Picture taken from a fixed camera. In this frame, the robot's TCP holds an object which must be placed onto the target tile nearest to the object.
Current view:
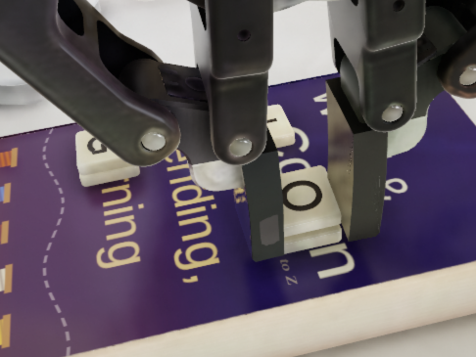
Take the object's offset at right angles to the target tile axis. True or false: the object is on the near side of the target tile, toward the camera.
True
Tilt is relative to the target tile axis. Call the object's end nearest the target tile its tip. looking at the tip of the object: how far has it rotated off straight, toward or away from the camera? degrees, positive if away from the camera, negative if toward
+9°
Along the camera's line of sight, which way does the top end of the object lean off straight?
Toward the camera
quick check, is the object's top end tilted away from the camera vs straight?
no
